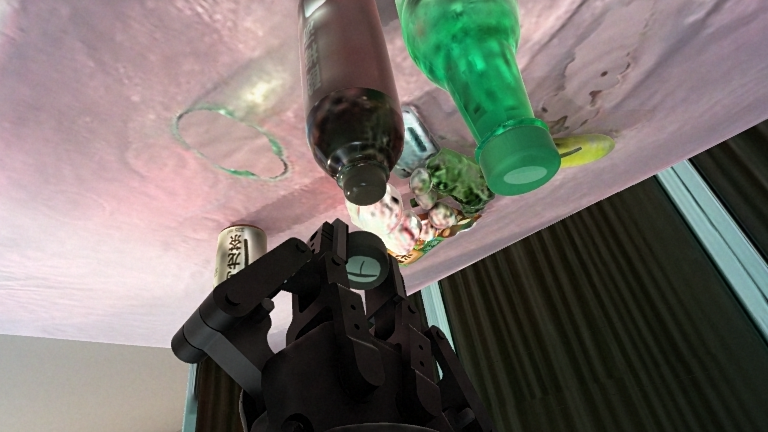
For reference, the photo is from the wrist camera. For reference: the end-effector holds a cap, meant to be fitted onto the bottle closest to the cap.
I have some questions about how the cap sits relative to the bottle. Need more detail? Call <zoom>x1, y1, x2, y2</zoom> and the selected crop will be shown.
<zoom>260, 140, 420, 300</zoom>
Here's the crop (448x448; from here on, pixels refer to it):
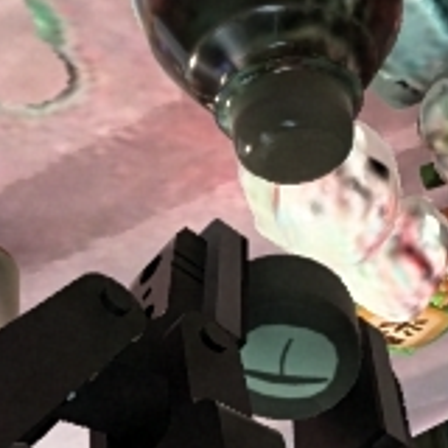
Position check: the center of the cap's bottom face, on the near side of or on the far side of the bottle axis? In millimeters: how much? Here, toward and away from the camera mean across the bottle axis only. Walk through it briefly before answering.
Leading end at (282, 314), bottle at (298, 160)
Gap along the axis ≈ 35.2 mm
Pushed straight on, it lands at (261, 168)
Its miss has a component of 2.6 px to the far side
Scale that way ≈ 2.77 px/mm
Offset = 2.6 / 2.77 = 0.9 mm
Final answer: far side, 0.9 mm
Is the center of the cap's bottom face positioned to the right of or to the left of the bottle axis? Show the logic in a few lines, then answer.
Leading end at (282, 314), bottle at (298, 160)
Gap along the axis ≈ 35.2 mm
Pushed straight on, it lands at (261, 168)
Its miss has a component of 37.2 px left
Scale that way ≈ 4.75 px/mm
Offset = 37.2 / 4.75 = 7.8 mm
Final answer: left
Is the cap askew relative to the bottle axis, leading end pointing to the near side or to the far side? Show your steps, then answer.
If it were straight, the cap would be seen about 62° from end-on
It's seen about 35° from end-on
Its tail end leans 62 - 35 = 27° to the near side, so its leading end points to the far side
Final answer: far side
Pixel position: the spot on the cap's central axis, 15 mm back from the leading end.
(284, 361)
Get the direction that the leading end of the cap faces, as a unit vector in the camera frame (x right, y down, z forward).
[-0.08, -0.50, 0.86]
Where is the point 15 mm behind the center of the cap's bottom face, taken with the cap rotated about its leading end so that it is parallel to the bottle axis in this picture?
(292, 384)
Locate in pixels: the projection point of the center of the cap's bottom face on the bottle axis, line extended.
(321, 305)
